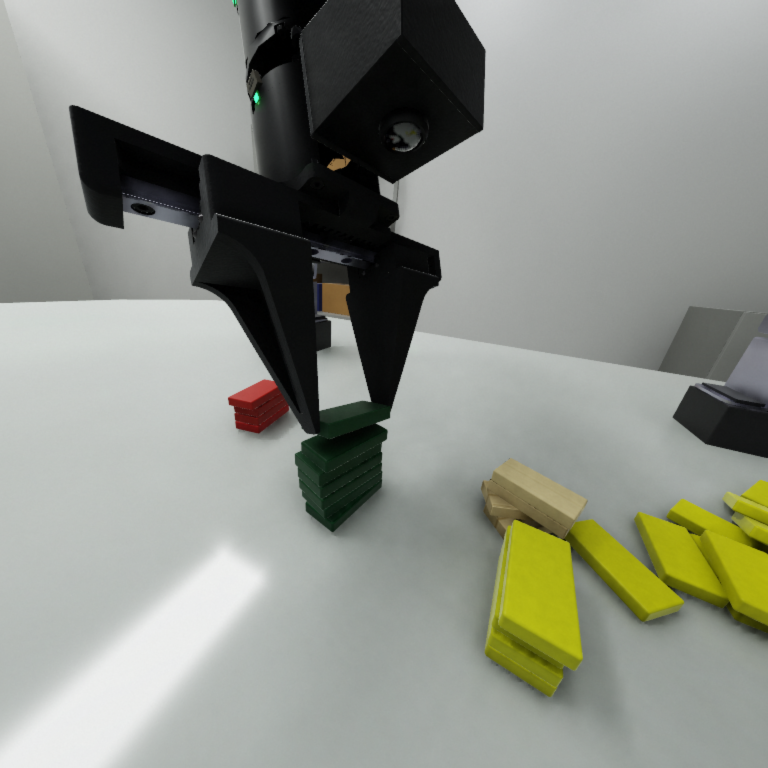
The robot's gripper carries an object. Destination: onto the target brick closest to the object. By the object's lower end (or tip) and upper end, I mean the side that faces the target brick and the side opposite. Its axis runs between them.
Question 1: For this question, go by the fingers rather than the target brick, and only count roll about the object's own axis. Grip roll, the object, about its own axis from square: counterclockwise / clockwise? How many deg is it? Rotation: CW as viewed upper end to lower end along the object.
counterclockwise, 6 degrees
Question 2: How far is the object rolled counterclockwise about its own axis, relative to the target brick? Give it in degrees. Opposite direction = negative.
1
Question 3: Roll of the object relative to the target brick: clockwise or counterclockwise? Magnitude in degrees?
counterclockwise, 1 degree
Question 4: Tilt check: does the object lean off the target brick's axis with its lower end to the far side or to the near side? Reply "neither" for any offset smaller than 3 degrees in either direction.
near side
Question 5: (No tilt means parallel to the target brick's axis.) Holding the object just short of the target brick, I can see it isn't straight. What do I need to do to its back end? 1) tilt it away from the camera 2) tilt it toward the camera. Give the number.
2
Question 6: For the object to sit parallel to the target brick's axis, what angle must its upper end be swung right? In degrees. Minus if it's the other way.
3
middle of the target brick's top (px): [347, 435]
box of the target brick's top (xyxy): [299, 414, 389, 462]
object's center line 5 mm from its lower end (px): [348, 413]
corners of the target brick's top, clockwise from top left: [299, 441], [362, 414], [389, 429], [326, 462]
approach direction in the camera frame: [-0.08, 0.92, 0.37]
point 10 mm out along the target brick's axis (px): [347, 418]
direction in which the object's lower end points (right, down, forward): [0.00, 0.99, 0.16]
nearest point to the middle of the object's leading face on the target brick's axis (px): [347, 423]
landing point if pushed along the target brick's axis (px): [348, 435]
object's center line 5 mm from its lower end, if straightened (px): [349, 414]
